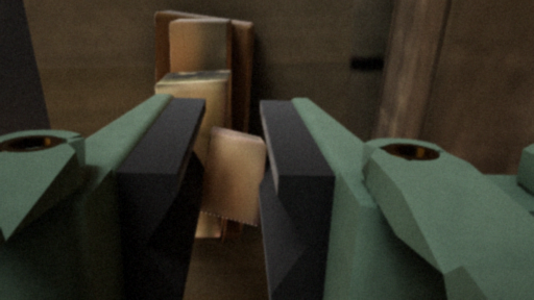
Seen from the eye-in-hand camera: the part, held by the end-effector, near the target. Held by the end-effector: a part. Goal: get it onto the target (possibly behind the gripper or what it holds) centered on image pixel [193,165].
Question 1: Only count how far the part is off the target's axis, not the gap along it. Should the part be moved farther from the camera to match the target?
Yes
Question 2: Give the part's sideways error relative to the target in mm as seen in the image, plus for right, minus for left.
+10.5 mm
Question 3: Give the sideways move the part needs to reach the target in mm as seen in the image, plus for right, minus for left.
-10.5 mm
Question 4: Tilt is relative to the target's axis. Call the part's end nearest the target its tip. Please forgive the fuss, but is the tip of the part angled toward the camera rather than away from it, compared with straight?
No
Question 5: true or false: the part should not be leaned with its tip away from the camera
true
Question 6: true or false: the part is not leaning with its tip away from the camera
false
